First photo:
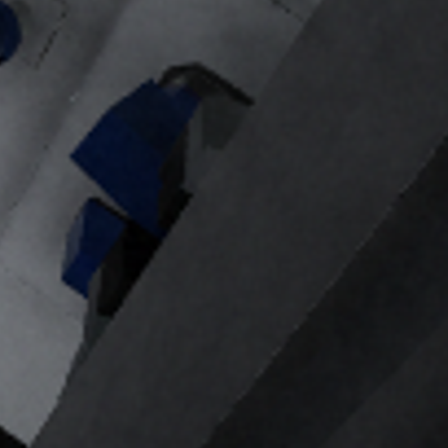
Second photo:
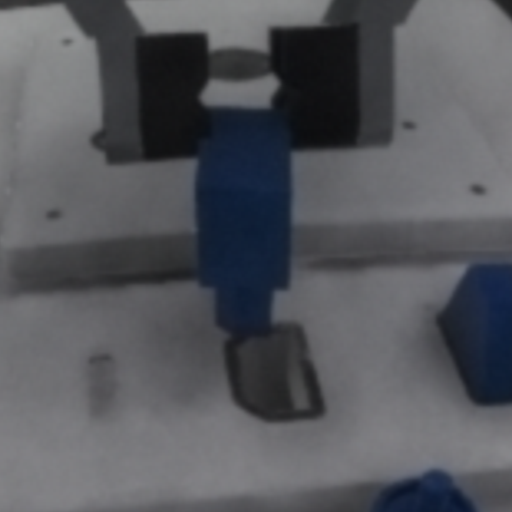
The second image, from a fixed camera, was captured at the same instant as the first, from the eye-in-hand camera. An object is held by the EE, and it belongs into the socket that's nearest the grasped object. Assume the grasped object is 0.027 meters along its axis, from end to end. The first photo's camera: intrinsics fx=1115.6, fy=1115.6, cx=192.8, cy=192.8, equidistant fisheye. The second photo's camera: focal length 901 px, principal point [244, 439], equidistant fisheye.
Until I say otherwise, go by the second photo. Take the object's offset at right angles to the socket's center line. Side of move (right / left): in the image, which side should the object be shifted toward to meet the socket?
Right
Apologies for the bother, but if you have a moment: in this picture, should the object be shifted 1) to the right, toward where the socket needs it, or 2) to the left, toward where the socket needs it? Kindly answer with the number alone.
1
